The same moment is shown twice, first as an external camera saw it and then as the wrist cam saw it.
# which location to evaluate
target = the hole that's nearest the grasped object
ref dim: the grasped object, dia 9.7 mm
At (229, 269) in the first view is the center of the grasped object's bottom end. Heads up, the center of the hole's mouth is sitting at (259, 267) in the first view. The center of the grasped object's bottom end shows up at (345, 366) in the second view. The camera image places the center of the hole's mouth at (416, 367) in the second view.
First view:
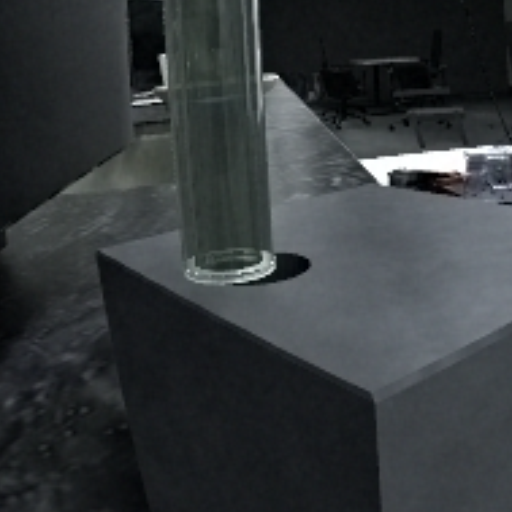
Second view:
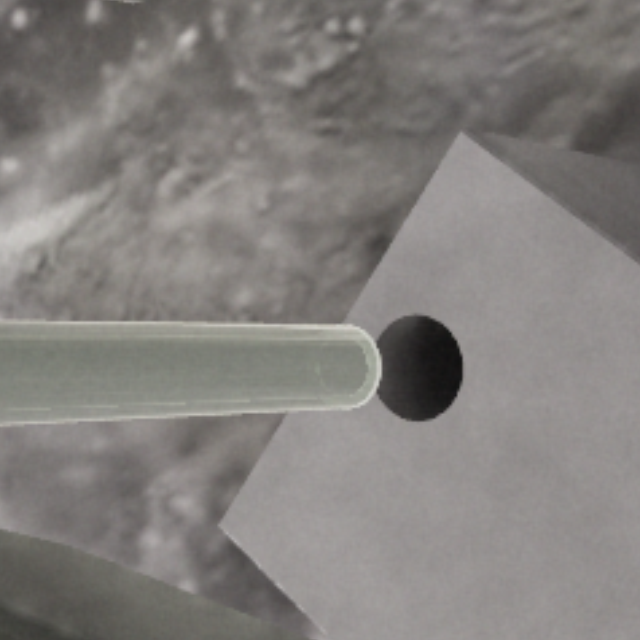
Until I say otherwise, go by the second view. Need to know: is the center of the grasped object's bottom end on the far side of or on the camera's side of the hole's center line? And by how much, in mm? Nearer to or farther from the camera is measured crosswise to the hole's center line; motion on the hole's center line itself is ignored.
8.1 mm to the far side
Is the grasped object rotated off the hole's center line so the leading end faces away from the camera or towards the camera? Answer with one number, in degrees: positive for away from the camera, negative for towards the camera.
1
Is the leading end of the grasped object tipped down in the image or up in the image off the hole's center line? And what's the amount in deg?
1° up
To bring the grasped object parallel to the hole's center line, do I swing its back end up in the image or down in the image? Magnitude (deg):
1° up
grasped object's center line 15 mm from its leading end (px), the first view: (218, 128)
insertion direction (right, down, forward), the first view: [0.08, 0.97, 0.21]
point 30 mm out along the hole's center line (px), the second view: (267, 363)
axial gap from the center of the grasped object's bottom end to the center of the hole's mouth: 2.6 mm
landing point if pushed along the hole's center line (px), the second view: (356, 366)
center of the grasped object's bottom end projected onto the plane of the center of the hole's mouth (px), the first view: (232, 291)
